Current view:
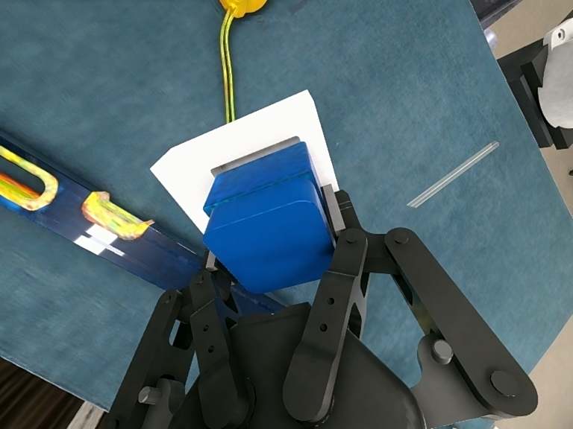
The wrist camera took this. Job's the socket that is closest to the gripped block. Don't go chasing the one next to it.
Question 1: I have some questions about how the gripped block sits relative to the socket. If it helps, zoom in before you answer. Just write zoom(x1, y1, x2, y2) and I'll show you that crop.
zoom(130, 80, 390, 340)
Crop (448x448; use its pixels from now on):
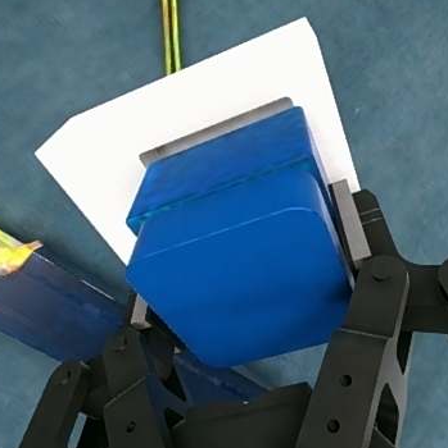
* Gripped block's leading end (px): [254, 200]
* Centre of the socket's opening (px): [243, 193]
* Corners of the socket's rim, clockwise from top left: [136, 154], [289, 94], [336, 226], [209, 266]
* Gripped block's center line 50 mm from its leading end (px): [253, 292]
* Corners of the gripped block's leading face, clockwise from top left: [145, 164], [301, 103], [347, 231], [219, 271]
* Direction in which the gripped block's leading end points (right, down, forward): [-0.02, -0.64, 0.77]
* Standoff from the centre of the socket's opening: 4.3 mm
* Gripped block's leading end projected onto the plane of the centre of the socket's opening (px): [254, 195]

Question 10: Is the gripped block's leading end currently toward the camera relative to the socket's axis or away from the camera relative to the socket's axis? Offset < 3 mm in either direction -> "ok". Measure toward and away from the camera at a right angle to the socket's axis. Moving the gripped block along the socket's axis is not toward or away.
ok

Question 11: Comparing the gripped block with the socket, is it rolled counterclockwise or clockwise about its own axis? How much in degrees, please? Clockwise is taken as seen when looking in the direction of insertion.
Counterclockwise, 1°

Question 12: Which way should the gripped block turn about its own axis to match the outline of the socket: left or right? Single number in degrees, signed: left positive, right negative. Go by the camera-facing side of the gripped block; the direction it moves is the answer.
-1

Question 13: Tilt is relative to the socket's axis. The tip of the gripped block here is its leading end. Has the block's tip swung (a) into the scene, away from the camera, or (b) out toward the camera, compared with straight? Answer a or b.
b

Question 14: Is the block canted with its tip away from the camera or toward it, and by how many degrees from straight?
Tip toward the camera, 3°

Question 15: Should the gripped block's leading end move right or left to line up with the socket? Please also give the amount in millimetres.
Left, 4.3 mm

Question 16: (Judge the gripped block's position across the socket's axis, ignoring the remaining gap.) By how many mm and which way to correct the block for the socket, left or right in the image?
4.3 mm left

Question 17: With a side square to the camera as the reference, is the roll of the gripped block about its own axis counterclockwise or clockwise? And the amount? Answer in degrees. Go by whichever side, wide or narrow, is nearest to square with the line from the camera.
Counterclockwise, 24°
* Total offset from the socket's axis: 4.4 mm
